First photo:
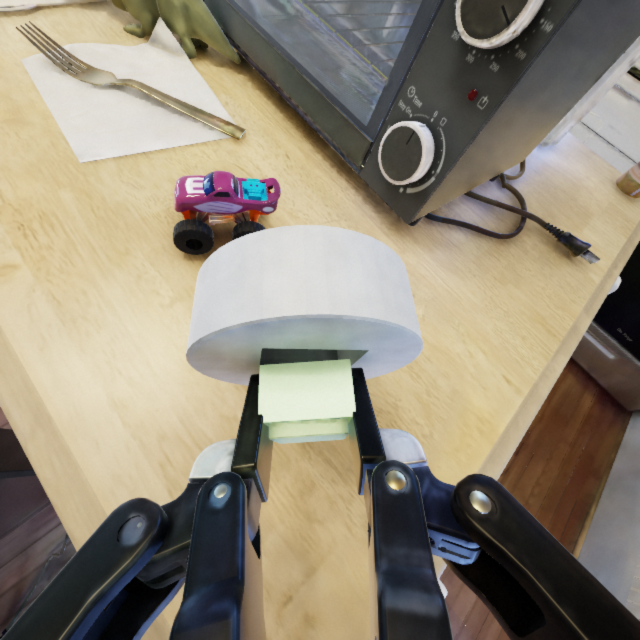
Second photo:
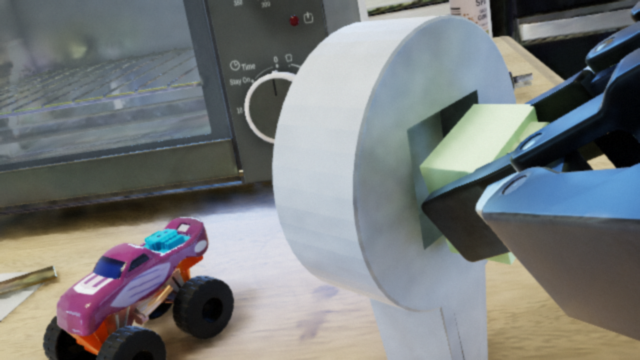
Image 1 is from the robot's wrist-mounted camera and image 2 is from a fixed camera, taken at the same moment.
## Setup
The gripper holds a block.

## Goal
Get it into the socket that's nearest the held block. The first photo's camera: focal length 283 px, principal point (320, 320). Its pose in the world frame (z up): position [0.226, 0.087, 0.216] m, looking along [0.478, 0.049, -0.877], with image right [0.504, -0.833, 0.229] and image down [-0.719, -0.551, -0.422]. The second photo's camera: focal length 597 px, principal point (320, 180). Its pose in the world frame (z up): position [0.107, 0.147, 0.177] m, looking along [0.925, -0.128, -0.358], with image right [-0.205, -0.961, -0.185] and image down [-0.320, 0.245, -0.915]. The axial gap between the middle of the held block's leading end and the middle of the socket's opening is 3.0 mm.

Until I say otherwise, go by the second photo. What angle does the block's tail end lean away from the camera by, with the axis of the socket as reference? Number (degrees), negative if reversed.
-1
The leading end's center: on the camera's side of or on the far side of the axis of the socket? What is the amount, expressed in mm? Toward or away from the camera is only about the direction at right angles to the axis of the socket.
far side, 2 mm
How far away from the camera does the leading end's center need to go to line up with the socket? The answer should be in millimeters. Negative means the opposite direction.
-2
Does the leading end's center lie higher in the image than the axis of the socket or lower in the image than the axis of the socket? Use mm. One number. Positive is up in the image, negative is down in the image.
-3
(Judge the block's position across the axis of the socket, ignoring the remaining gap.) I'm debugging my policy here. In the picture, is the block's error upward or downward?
Downward
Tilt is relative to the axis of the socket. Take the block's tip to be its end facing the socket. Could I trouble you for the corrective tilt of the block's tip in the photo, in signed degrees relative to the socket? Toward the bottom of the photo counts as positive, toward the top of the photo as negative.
-2°
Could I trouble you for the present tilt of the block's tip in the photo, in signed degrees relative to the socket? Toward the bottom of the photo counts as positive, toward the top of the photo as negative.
+2°
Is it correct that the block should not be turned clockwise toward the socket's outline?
No
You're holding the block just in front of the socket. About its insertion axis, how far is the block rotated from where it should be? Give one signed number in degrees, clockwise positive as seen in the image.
-14°
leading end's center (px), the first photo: (307, 374)
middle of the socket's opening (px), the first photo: (307, 364)
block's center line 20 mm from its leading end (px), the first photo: (310, 427)
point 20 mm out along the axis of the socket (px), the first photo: (310, 418)
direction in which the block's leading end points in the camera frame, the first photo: [-0.06, -0.89, 0.45]
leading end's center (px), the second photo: (462, 177)
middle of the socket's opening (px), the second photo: (451, 167)
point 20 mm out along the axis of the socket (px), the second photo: (514, 175)
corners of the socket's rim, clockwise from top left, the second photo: (406, 129), (477, 89), (487, 198), (423, 250)
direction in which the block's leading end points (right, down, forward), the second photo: [-0.71, -0.09, 0.70]
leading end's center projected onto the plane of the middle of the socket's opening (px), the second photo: (453, 176)
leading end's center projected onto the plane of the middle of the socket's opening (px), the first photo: (307, 367)
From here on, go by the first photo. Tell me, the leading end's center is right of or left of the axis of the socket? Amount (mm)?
0 mm
